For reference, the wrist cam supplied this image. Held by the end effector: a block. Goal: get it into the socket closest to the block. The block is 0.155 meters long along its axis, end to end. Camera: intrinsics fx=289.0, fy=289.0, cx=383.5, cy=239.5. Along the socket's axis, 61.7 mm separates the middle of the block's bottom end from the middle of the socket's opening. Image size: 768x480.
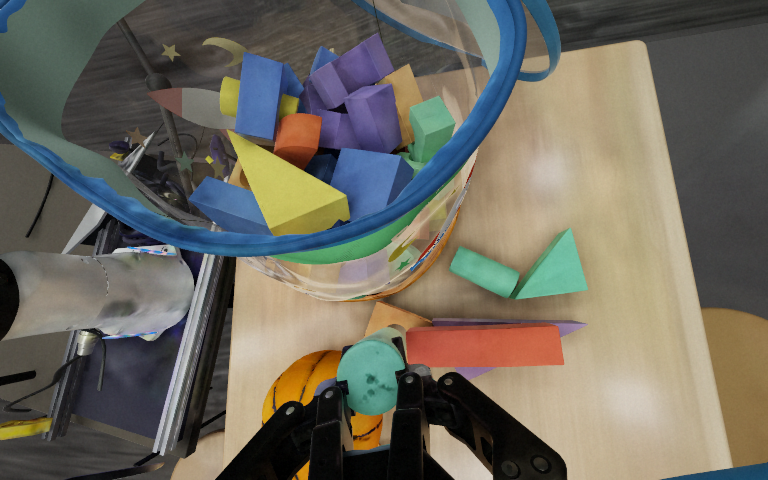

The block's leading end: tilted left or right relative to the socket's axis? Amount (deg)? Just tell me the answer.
7° left

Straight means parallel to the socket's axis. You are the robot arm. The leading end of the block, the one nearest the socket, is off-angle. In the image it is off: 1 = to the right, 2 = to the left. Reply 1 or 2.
2

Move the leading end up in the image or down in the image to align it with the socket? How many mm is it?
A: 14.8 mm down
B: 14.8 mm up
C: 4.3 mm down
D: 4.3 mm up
C

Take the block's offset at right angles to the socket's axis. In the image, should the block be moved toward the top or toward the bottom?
Bottom

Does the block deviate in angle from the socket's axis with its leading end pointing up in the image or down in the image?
Down

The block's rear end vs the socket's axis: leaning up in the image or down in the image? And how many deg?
5° up
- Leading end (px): [388, 345]
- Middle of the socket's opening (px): [394, 340]
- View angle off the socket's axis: 13°
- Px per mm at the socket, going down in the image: 0.8
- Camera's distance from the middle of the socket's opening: 38.5 cm
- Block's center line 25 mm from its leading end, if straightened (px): [383, 350]
